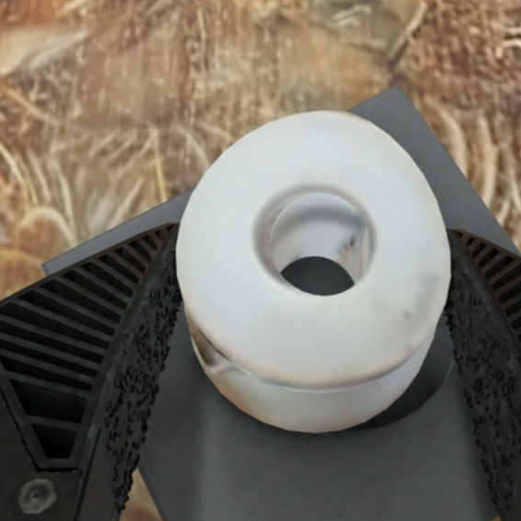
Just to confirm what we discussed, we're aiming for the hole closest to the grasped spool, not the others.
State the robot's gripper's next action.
Swing the grasped spool's upper end 2° toward the viewer, pivoting on its leading end. Shift the grasped spool 7.1 mm to the right and 2.5 mm away from the viewer. Then slide it straight in.
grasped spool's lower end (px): (315, 298)
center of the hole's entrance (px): (349, 298)
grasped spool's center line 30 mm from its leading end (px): (321, 239)
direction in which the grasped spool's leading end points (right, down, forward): [-0.06, 0.50, 0.87]
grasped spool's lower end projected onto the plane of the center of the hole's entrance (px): (315, 306)
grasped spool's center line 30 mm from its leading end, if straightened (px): (318, 245)
